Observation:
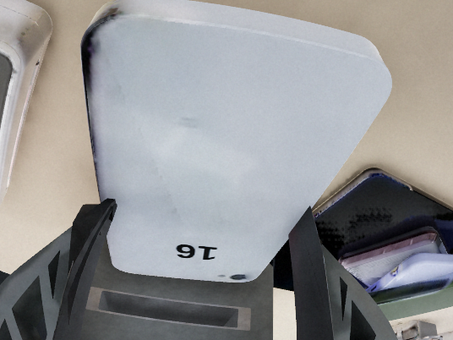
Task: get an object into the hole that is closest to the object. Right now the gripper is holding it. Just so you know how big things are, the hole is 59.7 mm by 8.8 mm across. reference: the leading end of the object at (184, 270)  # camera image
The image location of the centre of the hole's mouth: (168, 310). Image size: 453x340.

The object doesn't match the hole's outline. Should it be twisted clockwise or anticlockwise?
clockwise

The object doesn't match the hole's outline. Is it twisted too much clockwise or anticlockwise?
anticlockwise

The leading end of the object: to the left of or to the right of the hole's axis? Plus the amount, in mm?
Right, 2.6 mm

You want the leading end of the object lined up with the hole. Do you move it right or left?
Left

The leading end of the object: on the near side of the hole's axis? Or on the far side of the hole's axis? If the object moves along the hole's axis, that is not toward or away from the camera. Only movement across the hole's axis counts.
Far side

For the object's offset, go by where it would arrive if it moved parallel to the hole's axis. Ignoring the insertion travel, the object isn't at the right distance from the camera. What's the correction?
Bring it closer to the camera.

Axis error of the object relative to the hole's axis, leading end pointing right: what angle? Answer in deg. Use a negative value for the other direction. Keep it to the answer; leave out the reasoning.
-1
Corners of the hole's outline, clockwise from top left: (101, 290), (238, 308), (237, 327), (97, 309)
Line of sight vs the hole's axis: 15 degrees
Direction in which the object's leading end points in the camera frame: [-0.14, 0.56, 0.81]
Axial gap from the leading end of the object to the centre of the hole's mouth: 9.2 mm
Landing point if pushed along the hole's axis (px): (182, 277)
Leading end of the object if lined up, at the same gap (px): (170, 304)
